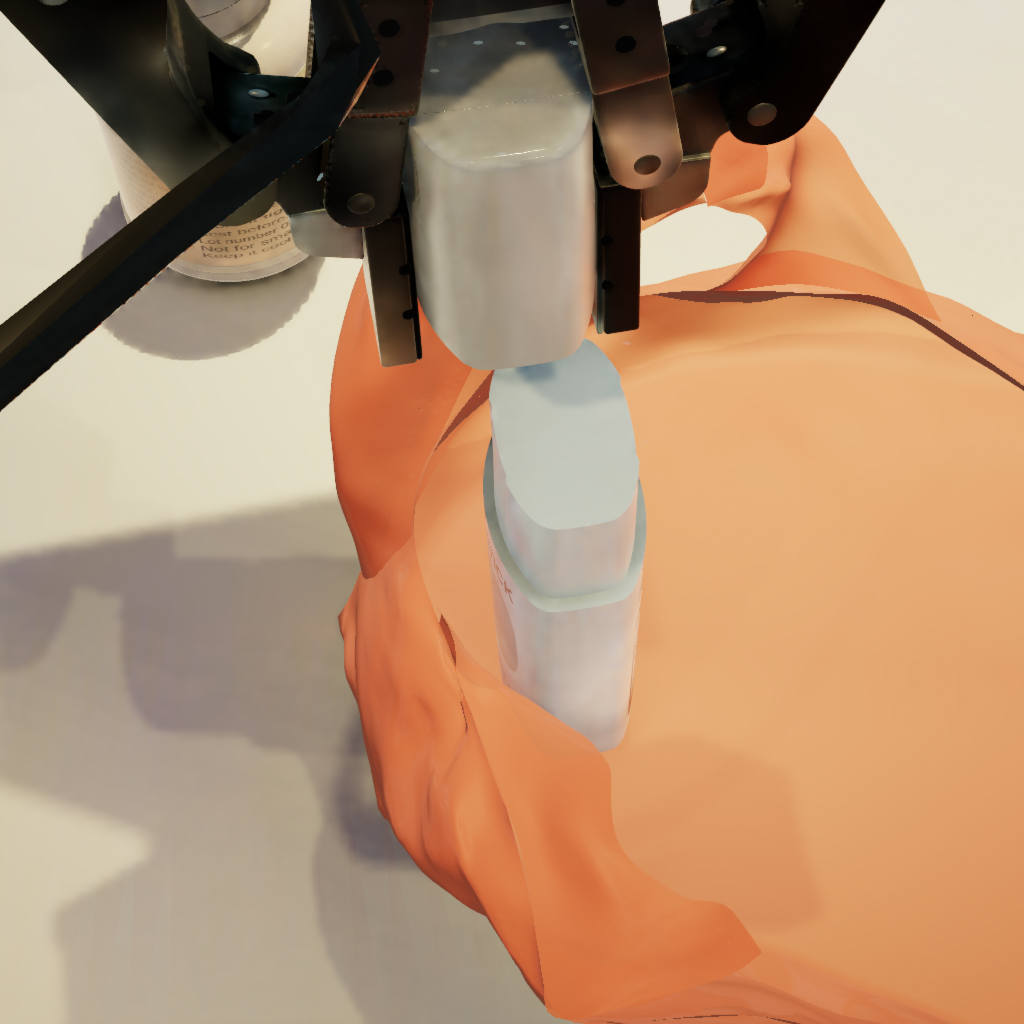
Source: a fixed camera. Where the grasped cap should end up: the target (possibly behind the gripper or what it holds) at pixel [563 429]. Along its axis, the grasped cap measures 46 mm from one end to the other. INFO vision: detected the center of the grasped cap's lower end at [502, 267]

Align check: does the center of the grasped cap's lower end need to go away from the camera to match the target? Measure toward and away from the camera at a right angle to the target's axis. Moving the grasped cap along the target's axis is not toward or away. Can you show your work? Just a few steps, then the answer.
Lower end at [502, 267], target at [563, 429]
Gap along the axis ≈ 32.4 mm
Pushed straight on, it lands at [508, 372]
Its miss has a component of 59.2 px away from the camera
Scale that way ≈ 4.76 px/mm
Offset = 59.2 / 4.76 = 12.4 mm
Final answer: No
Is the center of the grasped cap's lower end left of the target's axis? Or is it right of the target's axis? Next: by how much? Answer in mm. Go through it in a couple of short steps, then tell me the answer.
Lower end at [502, 267], target at [563, 429]
Gap along the axis ≈ 32.4 mm
Pushed straight on, it lands at [508, 372]
Its miss has a component of 52.8 px left
Scale that way ≈ 5.59 px/mm
Offset = 52.8 / 5.59 = 9.4 mm
Final answer: Left, 9.4 mm
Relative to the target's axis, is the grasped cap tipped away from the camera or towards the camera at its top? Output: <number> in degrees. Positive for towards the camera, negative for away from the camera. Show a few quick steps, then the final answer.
If it were straight, the grasped cap would be seen about 35° from end-on
It's seen about 45° from end-on
Its top leans 45 - 35 = 10° away from the camera, so its lower end points towards the camera
Final answer: -10
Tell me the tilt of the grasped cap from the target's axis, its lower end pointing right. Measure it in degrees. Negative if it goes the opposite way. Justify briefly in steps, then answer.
Lower end at [502, 267]
30 mm back along its center line: [494, 132]
If it were straight, that would be at [495, 155]
The difference has a component of 1.1 px left
At about 6.43 px/mm, that's 1.1 / 6.43 = 0.2 mm
Its top leans asin(0.2 / 30) = 0° that way
Final answer: 0
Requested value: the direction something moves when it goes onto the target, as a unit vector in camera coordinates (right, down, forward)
[0.03, 0.48, 0.88]
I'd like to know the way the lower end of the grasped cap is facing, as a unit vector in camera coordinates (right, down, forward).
[0.04, 0.61, 0.79]
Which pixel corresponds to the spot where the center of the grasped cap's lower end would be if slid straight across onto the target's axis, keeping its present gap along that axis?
[561, 327]
